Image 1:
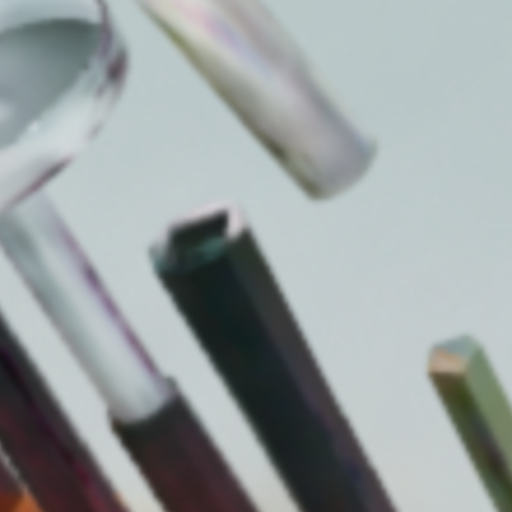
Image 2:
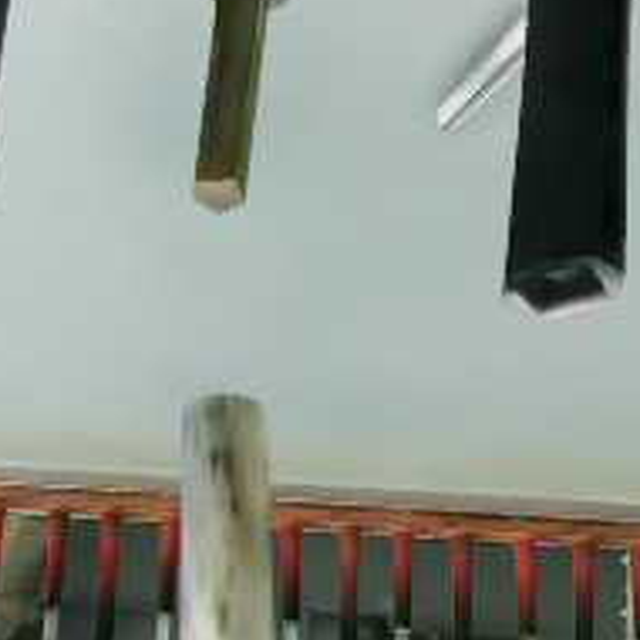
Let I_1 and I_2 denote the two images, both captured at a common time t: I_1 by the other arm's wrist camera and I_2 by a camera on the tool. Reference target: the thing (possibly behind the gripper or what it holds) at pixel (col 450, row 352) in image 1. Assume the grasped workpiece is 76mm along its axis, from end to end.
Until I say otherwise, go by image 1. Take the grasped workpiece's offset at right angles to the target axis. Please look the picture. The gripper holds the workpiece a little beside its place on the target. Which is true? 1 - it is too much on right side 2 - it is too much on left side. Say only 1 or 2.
2
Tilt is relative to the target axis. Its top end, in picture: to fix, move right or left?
right
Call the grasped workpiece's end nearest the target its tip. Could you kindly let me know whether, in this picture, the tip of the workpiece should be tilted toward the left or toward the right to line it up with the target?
The tip should be tilted toward the left.
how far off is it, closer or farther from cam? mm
farther, 3.1 mm
